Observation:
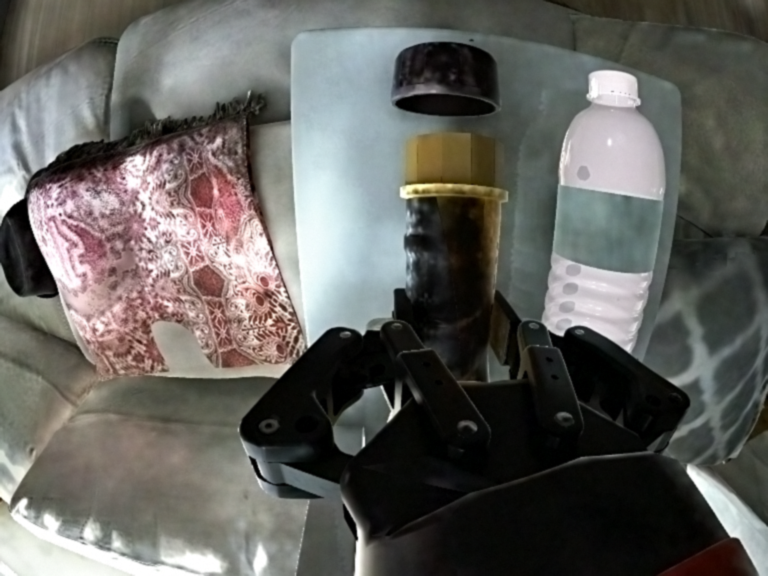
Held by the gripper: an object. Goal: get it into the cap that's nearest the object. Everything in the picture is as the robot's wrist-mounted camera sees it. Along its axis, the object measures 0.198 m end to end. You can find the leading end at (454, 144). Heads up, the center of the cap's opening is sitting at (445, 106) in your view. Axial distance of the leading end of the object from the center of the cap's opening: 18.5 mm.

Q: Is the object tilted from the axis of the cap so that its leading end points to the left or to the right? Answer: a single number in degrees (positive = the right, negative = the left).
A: -1.7
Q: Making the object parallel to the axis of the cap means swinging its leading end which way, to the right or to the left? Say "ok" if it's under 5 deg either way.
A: ok
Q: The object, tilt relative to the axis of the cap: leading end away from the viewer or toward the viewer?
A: away
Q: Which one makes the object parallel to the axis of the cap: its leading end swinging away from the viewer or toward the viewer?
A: toward
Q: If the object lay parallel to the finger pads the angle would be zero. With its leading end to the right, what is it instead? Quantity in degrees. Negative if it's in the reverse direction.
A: 0.6
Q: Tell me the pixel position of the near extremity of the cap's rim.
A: (445, 93)
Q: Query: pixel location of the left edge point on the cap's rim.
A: (395, 105)
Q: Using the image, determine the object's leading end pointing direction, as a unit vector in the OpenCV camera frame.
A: [0.02, -0.98, -0.19]
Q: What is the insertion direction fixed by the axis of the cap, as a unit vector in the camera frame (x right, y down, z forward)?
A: [0.03, -0.95, -0.30]
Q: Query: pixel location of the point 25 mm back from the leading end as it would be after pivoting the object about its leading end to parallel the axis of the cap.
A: (452, 196)
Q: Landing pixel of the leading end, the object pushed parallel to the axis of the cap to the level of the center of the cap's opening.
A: (455, 107)
